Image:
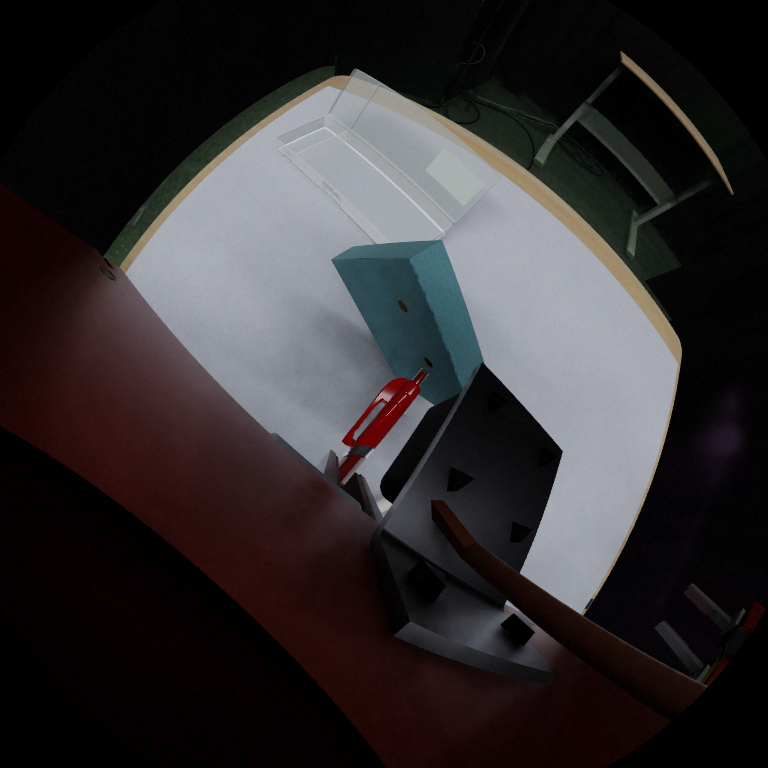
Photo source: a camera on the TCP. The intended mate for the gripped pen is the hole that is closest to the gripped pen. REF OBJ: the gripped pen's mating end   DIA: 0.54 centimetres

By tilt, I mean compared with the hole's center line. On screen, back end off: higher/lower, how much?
Lower, 12.0°
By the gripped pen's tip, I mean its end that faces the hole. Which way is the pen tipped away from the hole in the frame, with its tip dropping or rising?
rising
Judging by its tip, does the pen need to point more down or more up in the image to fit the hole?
down
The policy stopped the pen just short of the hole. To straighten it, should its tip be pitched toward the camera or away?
Its tip should be pitched toward the camera.
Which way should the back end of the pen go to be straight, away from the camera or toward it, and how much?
Away from the camera, 6.7 degrees.
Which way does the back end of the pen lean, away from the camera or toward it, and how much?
Toward the camera, 6.7 degrees.
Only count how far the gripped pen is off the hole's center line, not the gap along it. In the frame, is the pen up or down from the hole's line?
It's down from the line in the frame.
